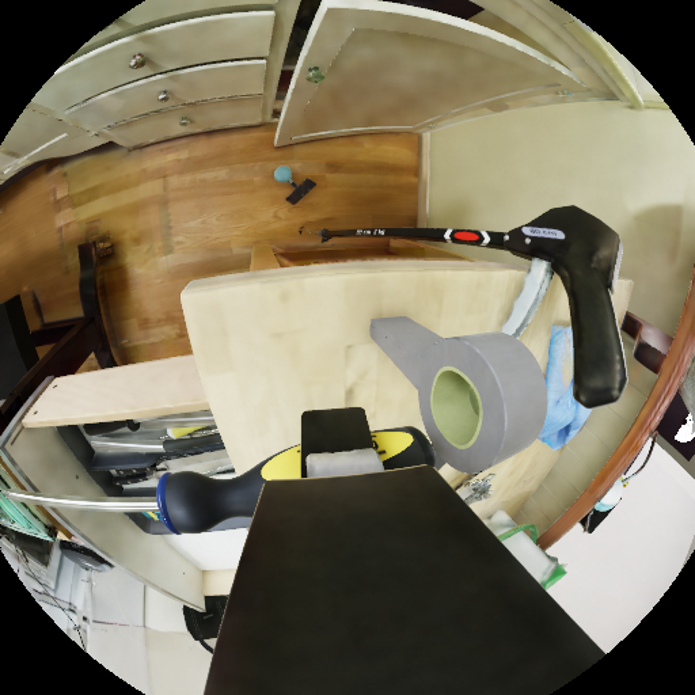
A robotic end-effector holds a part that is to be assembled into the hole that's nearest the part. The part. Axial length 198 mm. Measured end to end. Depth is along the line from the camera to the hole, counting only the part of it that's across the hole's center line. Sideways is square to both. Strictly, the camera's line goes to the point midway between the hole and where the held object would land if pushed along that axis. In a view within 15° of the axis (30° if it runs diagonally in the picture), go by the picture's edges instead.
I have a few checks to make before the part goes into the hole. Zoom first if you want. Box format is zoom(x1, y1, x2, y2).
zoom(180, 290, 550, 660)
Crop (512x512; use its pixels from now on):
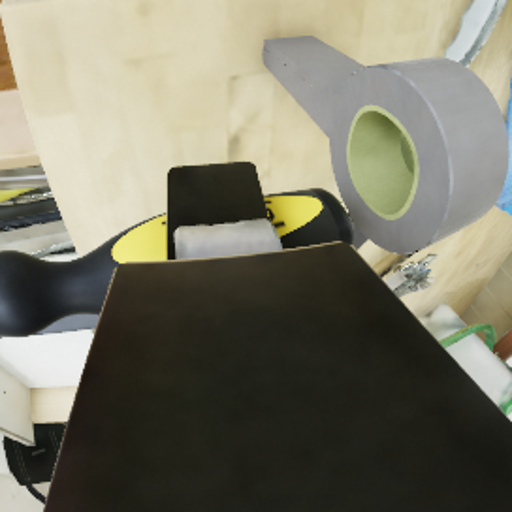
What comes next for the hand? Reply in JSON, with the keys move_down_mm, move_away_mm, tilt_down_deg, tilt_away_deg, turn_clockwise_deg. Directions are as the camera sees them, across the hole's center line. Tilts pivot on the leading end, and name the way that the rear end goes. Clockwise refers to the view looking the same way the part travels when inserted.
{"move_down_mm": -13.1, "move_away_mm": -10.2, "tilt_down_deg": -1, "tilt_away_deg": 0, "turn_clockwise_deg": 0}
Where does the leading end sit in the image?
(338, 224)
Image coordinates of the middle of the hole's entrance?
(378, 163)
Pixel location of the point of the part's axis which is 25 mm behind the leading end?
(256, 250)
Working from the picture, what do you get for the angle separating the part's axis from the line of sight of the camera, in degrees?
62
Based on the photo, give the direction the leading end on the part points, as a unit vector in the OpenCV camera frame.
[0.94, -0.13, 0.30]
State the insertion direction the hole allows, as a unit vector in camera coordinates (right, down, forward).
[0.95, -0.12, 0.29]
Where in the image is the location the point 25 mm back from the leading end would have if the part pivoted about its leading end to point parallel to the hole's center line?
(255, 248)
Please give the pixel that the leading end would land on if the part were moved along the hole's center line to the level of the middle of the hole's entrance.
(372, 213)
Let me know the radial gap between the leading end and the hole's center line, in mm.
16.6
